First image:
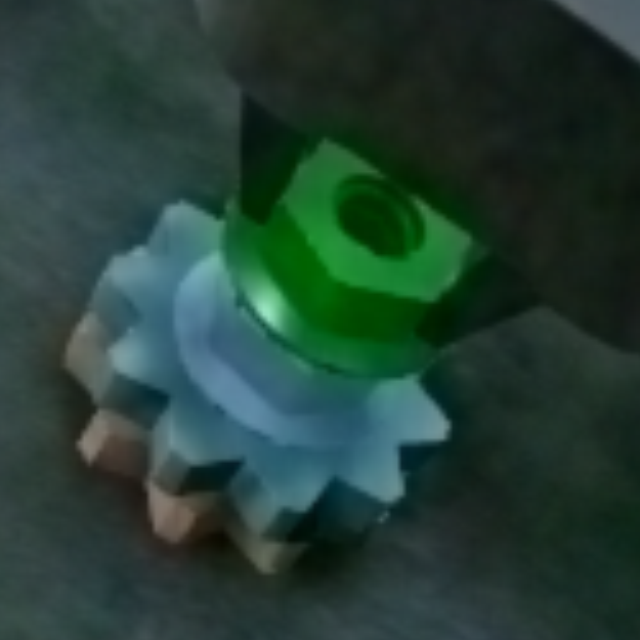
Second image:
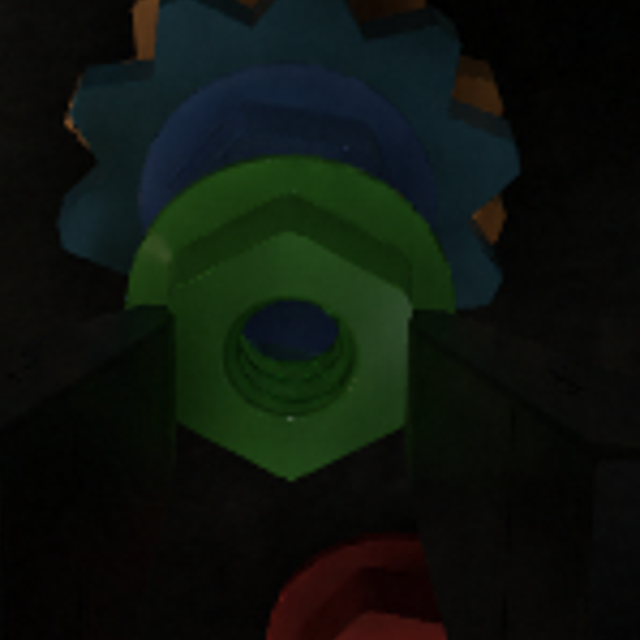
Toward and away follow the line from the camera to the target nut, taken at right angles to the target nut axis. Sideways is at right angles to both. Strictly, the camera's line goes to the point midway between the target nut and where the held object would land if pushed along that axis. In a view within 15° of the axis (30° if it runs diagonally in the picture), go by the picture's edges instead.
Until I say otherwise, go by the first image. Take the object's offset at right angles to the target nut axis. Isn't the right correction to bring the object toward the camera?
No
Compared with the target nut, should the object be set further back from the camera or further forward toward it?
Further back
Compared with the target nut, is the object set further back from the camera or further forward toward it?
Further forward
